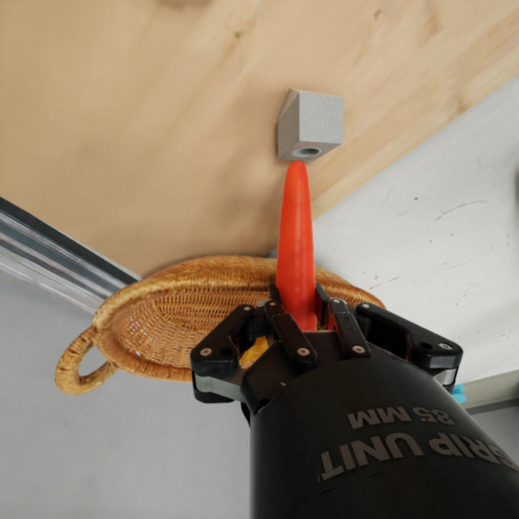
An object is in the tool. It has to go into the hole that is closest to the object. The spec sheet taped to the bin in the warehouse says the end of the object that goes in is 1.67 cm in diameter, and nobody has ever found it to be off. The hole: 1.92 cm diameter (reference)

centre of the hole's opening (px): (306, 152)
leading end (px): (296, 160)
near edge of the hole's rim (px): (306, 148)
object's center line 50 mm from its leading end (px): (297, 225)
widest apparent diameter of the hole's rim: 26 px
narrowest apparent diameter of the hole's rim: 8 px
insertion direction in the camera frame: [-0.03, -0.99, -0.14]
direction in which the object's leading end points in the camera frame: [-0.05, -0.96, -0.26]
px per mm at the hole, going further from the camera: 0.4
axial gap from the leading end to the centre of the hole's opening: 5.8 mm
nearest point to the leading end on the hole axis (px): (306, 160)
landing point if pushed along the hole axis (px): (296, 152)
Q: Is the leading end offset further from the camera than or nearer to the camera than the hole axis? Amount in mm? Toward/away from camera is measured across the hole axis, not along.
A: Unclear from this view: somewhere between 8.0 mm nearer and 3.0 mm further. A closer look or another angle would help.
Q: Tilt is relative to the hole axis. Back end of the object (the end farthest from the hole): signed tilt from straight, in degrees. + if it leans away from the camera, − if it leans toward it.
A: 7°
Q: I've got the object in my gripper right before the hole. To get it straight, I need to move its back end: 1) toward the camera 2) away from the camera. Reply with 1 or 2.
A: 1
